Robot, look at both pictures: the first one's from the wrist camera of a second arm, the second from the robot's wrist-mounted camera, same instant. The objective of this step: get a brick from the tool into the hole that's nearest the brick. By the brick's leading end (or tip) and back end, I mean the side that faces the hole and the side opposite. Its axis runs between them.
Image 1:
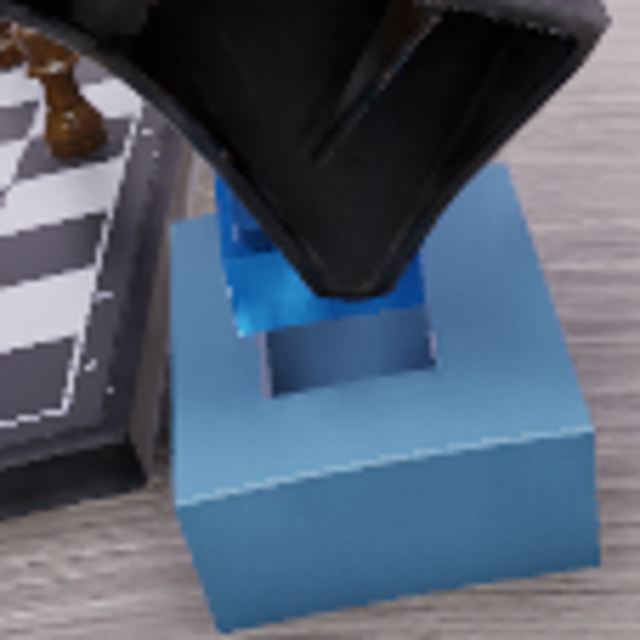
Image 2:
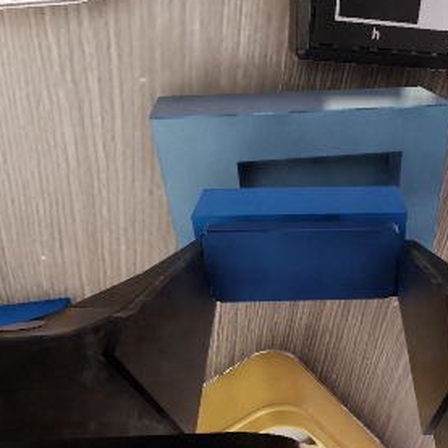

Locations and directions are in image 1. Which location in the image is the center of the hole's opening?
x=338, y=298
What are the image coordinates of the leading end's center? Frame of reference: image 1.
x=315, y=214
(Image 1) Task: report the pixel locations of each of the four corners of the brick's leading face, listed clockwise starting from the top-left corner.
x=218, y=139, x=384, y=111, x=425, y=305, x=238, y=336
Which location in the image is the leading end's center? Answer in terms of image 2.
x=303, y=229
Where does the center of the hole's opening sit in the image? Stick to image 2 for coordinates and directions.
x=323, y=196
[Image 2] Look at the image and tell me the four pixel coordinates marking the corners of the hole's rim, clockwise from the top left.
x=236, y=162, x=402, y=151, x=395, y=225, x=246, y=240
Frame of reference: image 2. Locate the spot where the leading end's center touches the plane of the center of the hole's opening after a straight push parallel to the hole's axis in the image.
x=292, y=197
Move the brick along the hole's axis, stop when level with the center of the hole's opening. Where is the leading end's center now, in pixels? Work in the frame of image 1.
x=339, y=330
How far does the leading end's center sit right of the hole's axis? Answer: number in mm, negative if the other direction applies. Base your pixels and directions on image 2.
-11.7
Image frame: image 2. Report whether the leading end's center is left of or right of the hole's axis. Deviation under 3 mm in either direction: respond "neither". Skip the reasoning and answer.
left
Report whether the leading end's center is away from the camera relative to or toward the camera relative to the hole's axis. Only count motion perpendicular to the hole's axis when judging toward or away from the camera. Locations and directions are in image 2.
toward
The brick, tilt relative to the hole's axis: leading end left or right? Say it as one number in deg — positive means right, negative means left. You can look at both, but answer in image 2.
11
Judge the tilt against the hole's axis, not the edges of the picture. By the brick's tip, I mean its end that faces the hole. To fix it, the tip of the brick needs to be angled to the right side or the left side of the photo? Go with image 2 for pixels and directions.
It needs to be angled to the left side.
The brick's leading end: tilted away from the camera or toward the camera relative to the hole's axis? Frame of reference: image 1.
away
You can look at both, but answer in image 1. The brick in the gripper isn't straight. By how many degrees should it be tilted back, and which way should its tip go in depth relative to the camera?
11°, tip toward the camera
